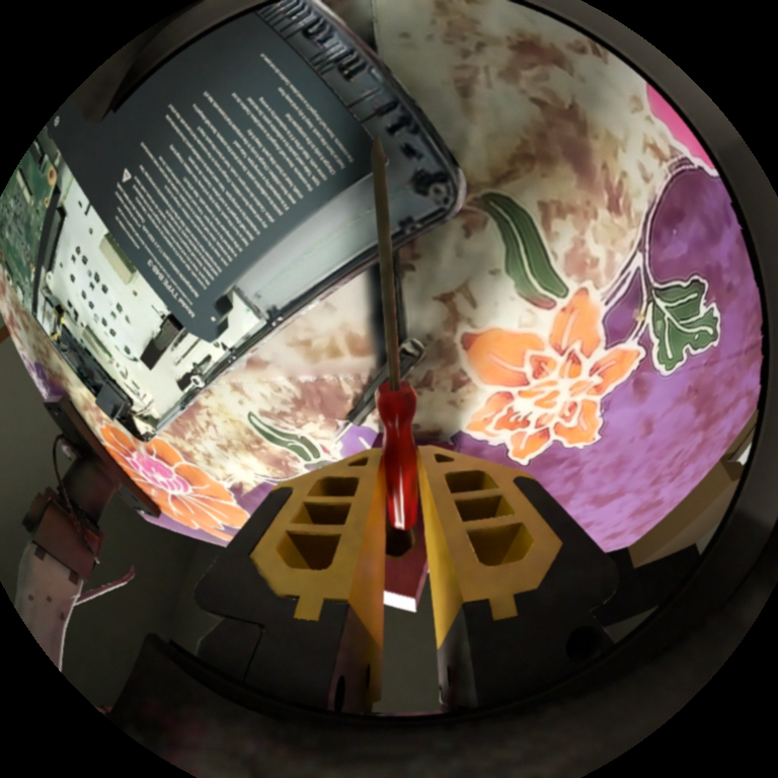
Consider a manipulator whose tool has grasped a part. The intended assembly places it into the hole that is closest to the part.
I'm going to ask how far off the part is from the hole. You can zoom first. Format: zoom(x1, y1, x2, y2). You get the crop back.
zoom(350, 440, 480, 570)
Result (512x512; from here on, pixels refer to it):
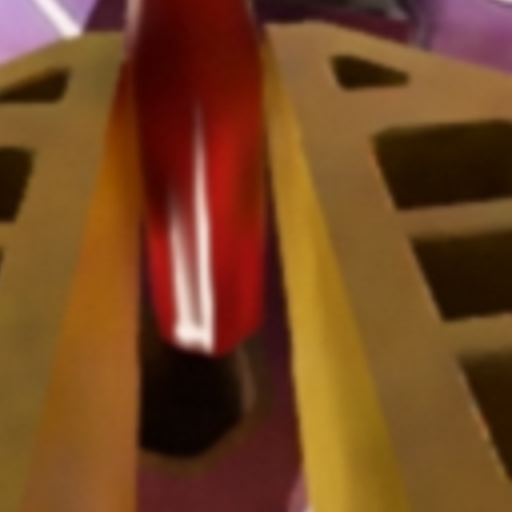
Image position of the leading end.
(210, 326)
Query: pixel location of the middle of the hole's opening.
(174, 384)
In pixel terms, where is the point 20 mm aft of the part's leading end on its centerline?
(201, 192)
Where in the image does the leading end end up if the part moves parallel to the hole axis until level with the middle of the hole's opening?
(214, 360)
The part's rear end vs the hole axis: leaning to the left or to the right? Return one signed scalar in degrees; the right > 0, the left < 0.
1.9
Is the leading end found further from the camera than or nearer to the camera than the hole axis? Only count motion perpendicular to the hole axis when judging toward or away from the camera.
Further
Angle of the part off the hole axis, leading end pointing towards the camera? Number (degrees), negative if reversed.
9.0
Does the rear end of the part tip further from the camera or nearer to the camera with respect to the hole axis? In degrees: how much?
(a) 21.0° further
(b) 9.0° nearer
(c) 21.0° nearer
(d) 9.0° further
d
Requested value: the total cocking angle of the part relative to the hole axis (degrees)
9.2
